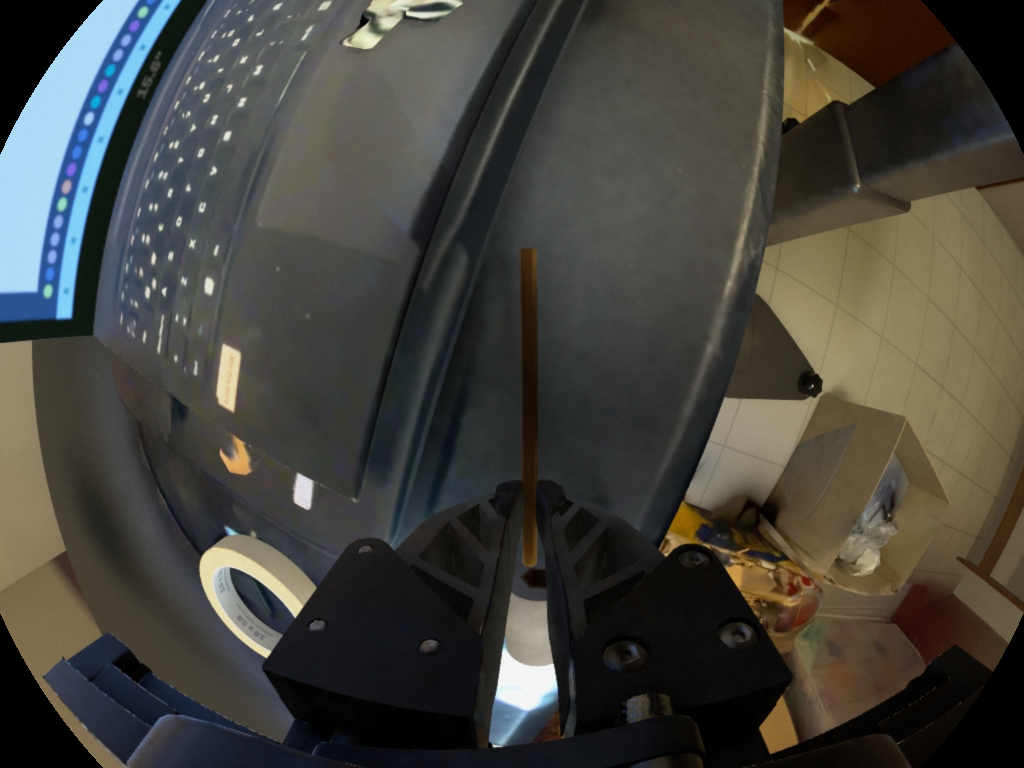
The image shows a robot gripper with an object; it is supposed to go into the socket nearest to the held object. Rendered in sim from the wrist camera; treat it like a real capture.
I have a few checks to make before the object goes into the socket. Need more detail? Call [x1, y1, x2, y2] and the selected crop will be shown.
[460, 480, 610, 630]
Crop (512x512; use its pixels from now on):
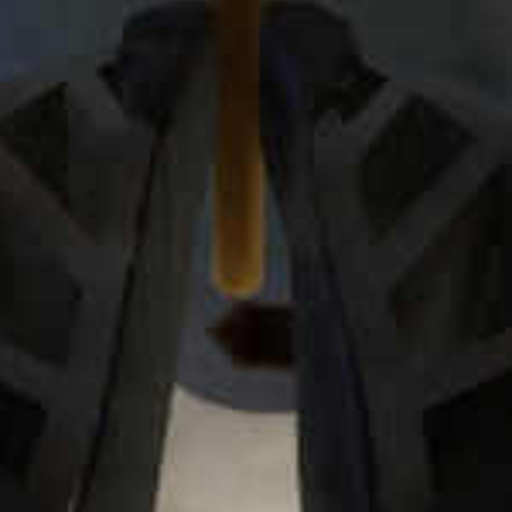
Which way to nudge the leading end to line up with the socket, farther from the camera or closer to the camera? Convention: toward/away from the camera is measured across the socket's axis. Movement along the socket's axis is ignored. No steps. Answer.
farther
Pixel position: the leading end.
[238, 283]
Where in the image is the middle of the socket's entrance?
[271, 335]
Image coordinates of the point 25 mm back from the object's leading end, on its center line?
[239, 61]
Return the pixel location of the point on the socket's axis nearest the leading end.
[273, 273]
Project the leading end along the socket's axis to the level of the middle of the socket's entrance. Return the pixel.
[237, 345]
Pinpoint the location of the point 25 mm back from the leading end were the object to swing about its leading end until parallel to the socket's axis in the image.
[239, 61]
